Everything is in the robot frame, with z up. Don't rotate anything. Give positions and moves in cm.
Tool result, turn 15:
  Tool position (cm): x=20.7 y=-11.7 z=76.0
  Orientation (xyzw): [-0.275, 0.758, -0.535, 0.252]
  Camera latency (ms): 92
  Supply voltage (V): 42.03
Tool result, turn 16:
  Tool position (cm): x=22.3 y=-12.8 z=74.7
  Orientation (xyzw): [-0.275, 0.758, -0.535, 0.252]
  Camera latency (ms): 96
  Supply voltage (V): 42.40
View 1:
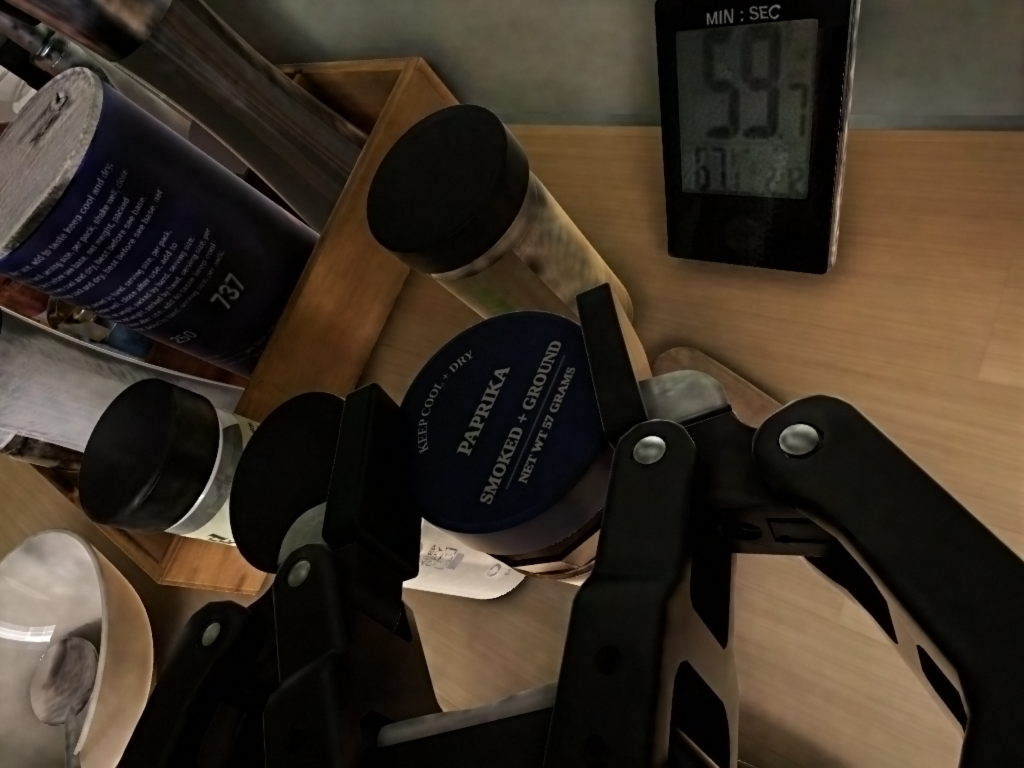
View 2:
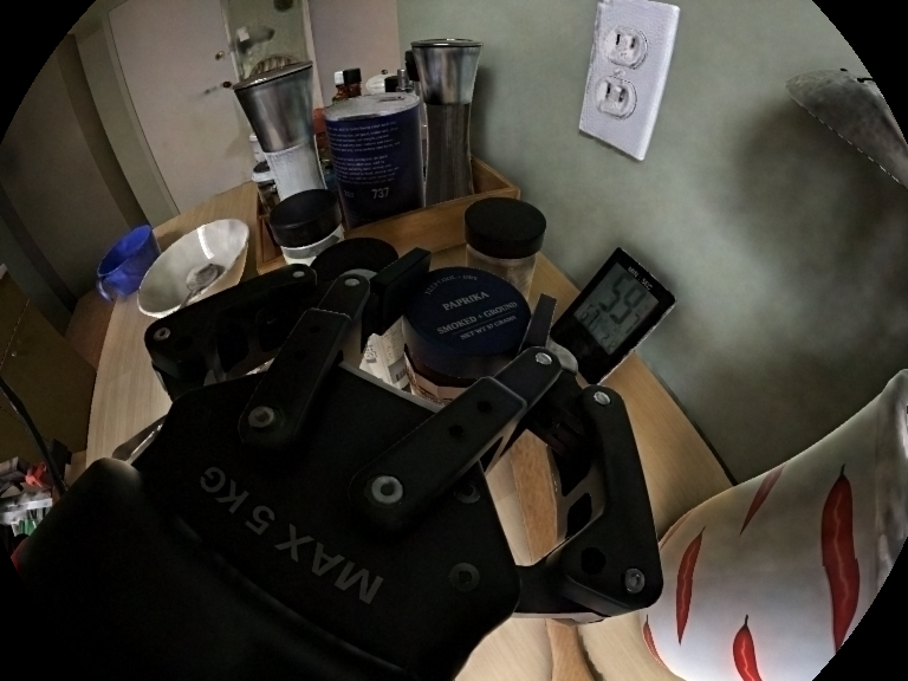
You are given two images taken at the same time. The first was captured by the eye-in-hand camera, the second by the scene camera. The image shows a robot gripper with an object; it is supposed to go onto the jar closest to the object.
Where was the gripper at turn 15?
x=20.7 y=-11.7 z=76.0
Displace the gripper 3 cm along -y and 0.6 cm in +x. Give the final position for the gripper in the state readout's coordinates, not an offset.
x=22.9 y=-15.8 z=74.7
